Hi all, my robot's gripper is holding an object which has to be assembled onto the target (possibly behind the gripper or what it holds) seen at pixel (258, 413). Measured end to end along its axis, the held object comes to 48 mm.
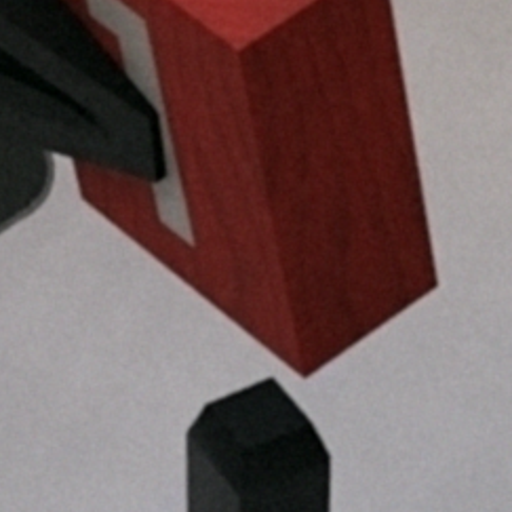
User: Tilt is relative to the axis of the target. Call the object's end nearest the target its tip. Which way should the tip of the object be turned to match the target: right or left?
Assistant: Left

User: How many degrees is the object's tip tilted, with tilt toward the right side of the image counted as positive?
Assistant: 9°

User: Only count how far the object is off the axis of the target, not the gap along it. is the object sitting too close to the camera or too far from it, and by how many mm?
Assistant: too far from the camera, 11 mm

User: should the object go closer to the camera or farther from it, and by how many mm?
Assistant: closer to the camera, 11 mm

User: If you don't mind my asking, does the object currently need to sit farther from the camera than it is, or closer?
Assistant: closer

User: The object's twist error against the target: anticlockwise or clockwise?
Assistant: The twist error is anticlockwise.

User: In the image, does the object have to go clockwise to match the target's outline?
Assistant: Yes.

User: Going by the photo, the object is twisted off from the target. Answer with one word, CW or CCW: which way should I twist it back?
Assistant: CW

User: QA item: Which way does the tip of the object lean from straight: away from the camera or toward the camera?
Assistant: The tip leans 3° away from the camera.
